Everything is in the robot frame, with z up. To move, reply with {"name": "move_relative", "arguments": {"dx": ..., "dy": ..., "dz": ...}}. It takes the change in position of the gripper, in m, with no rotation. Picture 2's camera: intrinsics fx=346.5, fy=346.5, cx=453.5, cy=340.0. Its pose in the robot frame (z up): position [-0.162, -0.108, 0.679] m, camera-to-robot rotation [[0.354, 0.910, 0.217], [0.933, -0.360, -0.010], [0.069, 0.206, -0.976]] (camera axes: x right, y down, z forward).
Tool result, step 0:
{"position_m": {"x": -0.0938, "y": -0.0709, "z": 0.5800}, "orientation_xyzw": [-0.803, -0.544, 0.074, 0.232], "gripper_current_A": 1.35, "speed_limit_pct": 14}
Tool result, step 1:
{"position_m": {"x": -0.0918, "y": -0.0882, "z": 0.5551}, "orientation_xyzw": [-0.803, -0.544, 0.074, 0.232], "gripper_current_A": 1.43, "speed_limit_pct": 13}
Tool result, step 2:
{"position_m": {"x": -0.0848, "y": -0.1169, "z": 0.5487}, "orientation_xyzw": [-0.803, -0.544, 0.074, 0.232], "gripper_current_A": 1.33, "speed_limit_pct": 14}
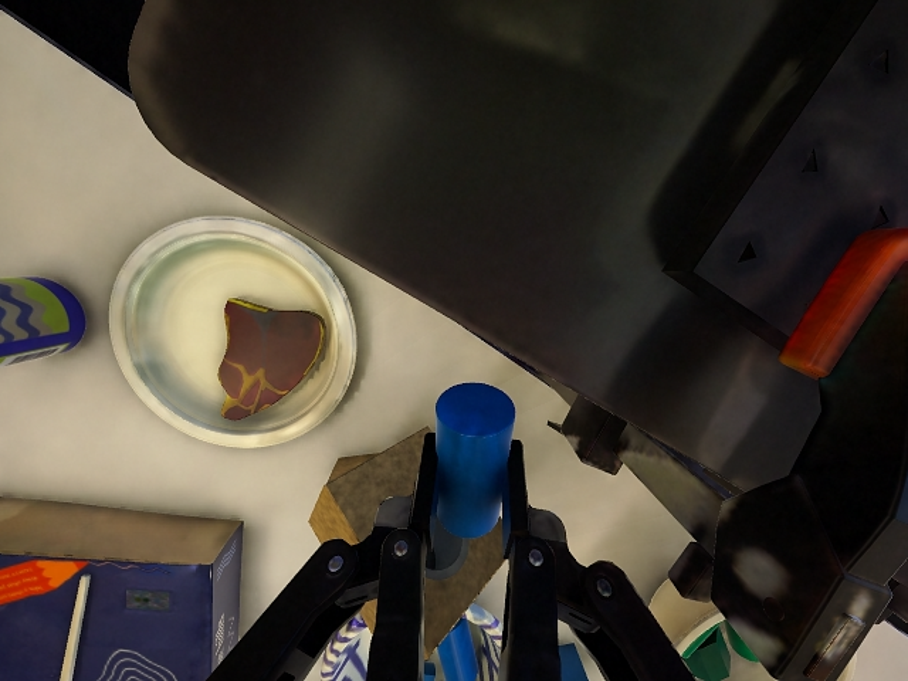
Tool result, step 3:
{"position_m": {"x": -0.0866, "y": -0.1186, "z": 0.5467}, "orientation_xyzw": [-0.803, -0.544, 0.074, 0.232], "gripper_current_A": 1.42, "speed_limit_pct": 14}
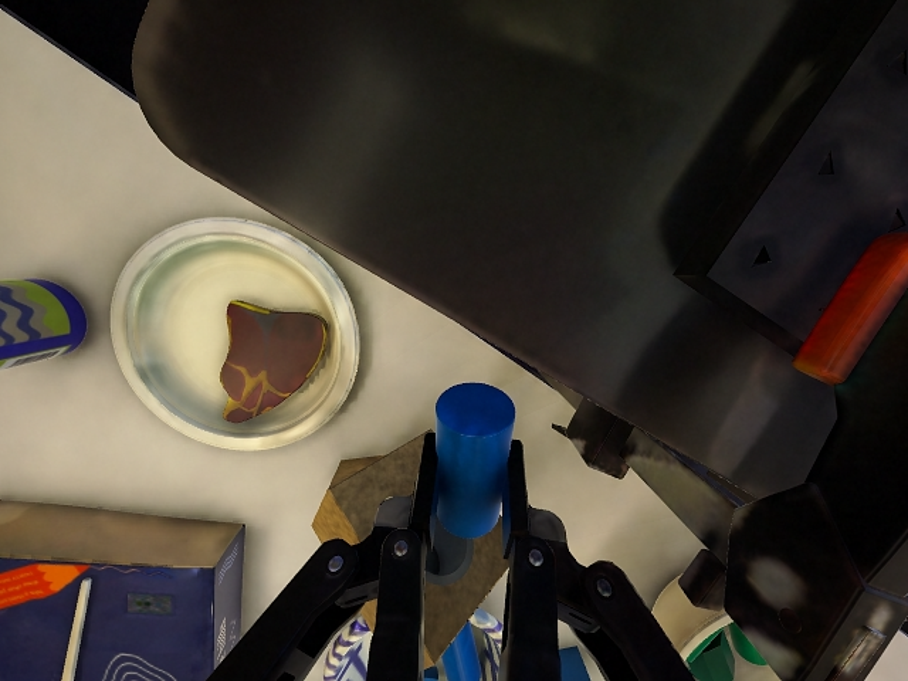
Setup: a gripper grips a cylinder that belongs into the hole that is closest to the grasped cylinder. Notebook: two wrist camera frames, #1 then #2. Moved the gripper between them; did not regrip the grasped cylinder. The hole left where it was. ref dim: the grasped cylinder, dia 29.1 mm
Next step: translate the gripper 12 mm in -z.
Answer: {"name": "move_relative", "arguments": {"dx": 0.0000, "dy": 0.0000, "dz": -0.0120}}
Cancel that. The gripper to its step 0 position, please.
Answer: {"name": "move_relative", "arguments": {"dx": -0.0072, "dy": 0.0477, "dz": 0.0333}}
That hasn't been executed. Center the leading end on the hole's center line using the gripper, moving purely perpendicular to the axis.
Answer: {"name": "move_relative", "arguments": {"dx": 0.0008, "dy": -0.0005, "dz": 0.0018}}
